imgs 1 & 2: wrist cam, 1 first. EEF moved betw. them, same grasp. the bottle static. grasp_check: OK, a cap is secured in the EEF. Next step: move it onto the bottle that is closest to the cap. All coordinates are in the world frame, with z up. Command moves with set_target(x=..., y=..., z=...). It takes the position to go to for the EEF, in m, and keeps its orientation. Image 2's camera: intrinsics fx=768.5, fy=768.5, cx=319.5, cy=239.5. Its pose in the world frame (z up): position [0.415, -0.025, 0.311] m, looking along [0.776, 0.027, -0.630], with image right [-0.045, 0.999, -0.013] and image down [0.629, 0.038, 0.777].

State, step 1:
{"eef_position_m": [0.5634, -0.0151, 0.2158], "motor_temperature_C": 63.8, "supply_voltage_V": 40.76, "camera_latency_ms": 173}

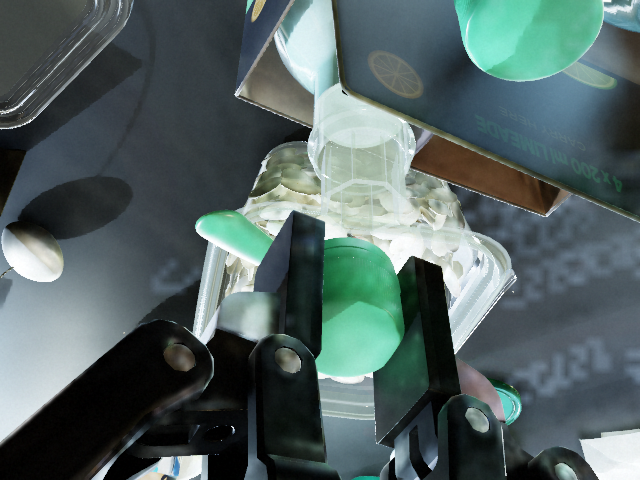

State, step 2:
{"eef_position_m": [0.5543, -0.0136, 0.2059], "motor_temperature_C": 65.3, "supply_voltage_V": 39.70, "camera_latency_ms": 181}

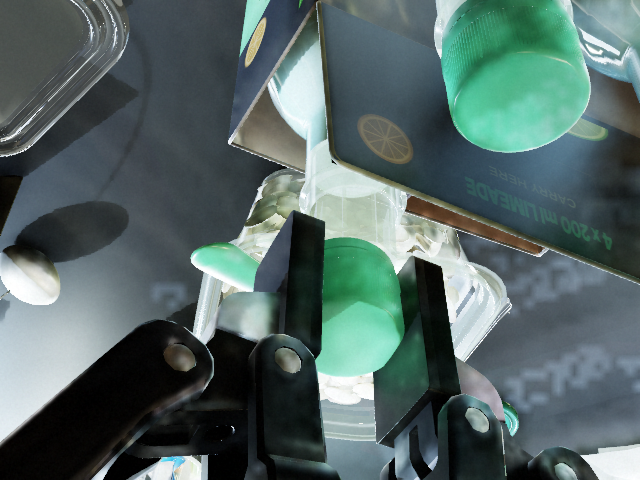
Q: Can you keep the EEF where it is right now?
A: set_target(x=0.5543, y=-0.0136, z=0.2059)
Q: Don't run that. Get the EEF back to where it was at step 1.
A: set_target(x=0.5634, y=-0.0151, z=0.2158)
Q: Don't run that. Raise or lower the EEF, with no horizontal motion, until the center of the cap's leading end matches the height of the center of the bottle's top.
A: set_target(x=0.5543, y=-0.0136, z=0.2021)
